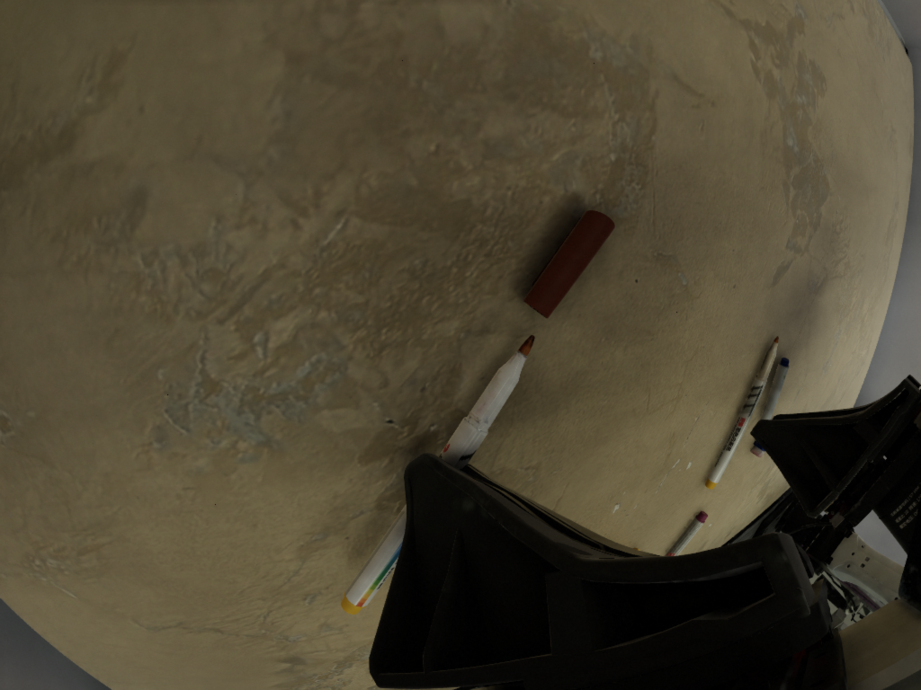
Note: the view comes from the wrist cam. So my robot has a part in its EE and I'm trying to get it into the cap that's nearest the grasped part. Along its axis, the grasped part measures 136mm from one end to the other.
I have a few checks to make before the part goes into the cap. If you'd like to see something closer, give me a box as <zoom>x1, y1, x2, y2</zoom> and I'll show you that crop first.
<zoom>470, 290, 600, 420</zoom>
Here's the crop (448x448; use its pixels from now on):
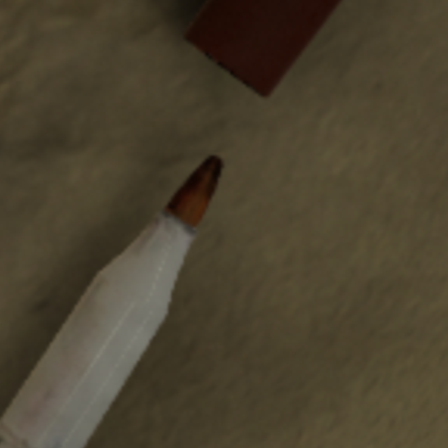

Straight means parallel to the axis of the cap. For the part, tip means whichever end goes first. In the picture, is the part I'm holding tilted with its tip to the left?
Yes

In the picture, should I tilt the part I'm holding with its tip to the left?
No

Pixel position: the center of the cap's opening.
[224, 67]

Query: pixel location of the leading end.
[218, 156]

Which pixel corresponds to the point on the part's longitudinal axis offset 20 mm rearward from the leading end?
[109, 329]

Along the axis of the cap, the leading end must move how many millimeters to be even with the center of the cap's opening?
7 mm

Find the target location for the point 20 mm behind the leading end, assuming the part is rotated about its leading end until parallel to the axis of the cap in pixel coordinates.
[97, 317]

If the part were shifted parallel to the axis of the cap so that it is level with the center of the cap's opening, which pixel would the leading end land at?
[264, 95]

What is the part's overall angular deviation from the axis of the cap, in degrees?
6
